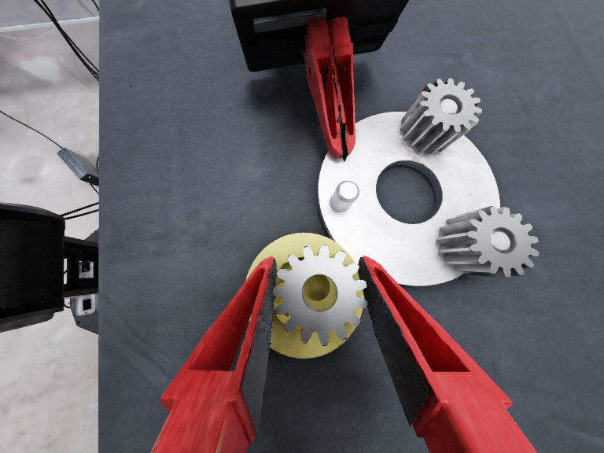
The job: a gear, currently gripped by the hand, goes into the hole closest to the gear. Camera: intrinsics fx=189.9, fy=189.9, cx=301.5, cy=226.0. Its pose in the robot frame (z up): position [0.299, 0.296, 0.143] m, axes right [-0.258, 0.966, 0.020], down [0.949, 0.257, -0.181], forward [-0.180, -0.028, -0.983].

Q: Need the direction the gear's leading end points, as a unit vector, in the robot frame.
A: [0.02, 0.05, -1.00]
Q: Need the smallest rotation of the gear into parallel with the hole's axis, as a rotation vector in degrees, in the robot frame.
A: [-3, 1, 0]
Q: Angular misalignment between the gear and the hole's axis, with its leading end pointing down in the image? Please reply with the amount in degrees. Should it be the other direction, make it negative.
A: 2
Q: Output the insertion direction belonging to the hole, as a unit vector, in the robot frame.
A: [0.00, 0.00, -1.00]
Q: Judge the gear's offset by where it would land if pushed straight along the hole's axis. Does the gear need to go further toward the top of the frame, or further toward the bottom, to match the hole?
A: Further toward the bottom
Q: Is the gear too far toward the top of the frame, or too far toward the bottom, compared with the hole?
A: Too far toward the top
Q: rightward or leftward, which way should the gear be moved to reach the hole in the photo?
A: leftward
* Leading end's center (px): (316, 286)
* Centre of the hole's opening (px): (304, 292)
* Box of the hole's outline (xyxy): [268, 256, 339, 330]
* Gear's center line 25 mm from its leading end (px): (319, 292)
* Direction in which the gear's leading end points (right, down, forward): [0.02, 0.21, 0.98]
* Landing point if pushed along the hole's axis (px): (315, 284)
